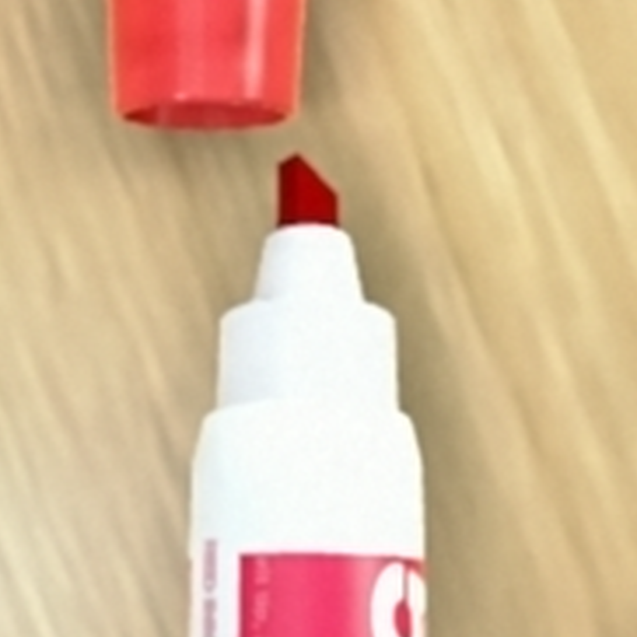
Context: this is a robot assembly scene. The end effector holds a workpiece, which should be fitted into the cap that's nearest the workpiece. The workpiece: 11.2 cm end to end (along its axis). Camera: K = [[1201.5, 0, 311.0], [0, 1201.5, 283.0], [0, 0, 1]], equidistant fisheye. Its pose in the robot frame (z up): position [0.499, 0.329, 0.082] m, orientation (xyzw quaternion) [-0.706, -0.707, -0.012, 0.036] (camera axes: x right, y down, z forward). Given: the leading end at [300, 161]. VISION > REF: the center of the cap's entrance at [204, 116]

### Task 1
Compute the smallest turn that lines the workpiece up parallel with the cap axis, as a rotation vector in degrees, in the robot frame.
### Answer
[0, 16, 1]

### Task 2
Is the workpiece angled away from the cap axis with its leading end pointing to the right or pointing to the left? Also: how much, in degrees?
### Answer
Right, 1 deg

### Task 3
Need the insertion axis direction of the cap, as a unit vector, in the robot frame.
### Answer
[-1.00, 0.00, 0.00]

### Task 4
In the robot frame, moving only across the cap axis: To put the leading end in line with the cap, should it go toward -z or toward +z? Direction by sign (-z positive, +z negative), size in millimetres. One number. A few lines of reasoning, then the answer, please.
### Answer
Move to the right ≈ -7.7 mm, along [0.00, 1.00, 0.02]
Move away from the viewer ≈ 4.0 mm, along [0.00, 0.02, -1.00]
z: -7.7 × 0.02 + 4.0 × -1.0 = -4.2 mm
Final answer: +4.2

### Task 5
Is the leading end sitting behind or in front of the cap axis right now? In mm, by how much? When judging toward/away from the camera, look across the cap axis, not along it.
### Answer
In front, 4.0 mm

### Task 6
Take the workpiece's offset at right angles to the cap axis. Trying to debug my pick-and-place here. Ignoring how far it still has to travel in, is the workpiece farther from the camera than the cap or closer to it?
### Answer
Closer

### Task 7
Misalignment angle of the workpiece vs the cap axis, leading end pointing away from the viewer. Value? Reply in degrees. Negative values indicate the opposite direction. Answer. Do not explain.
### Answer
+16

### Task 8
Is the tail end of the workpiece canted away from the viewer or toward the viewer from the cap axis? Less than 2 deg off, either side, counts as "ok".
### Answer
Toward

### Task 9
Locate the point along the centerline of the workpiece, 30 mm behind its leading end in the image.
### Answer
[297, 551]

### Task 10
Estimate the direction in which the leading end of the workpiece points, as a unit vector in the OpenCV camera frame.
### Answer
[0.00, -0.95, 0.32]

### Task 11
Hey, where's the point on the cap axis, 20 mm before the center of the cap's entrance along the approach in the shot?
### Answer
[202, 362]

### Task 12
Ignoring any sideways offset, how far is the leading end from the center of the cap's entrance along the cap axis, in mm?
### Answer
4.3 mm

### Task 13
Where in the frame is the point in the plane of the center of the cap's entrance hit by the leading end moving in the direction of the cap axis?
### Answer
[300, 107]

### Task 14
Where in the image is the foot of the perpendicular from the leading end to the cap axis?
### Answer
[203, 167]
